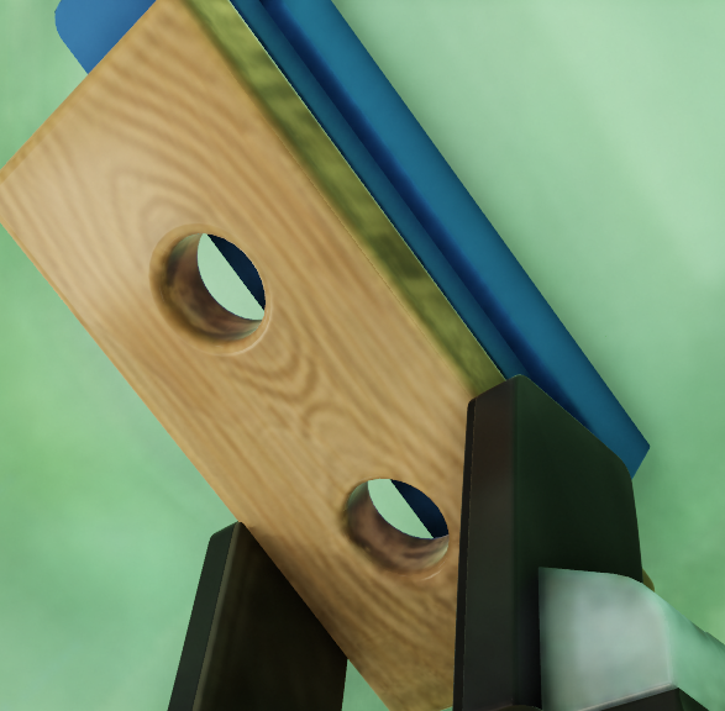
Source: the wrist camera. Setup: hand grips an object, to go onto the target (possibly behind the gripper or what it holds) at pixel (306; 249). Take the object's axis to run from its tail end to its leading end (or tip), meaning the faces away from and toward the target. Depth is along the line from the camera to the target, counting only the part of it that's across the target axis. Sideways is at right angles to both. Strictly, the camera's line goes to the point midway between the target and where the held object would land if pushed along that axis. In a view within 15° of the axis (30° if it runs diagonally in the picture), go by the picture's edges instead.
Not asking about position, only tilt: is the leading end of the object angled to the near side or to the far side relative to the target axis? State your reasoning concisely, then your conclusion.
Leading end at (332, 376)
10 mm back along its center line: (297, 412)
If it were straight, that would be at (287, 413)
The difference has a component of 8.1 px to the near side
At about 5.83 px/mm, that's 8.1 / 5.83 = 1.4 mm
Its tail end leans asin(1.4 / 10) = 8° that way, so its leading end points to the far side
Answer: far side
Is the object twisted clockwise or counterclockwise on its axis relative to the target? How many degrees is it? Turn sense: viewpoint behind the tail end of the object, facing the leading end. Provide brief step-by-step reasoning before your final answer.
Across its leading end, its midline runs from (110, 84) to (533, 640)
Matched to the target, that would run from (105, 90) to (540, 637)
So it's rolled about 2° clockwise
Answer: clockwise, 2 deg
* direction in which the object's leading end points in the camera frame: [0.35, -0.40, 0.84]
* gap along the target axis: 5.9 mm
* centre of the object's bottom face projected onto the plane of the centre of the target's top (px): (356, 356)
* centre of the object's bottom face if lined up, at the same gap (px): (280, 265)
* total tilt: 9 deg
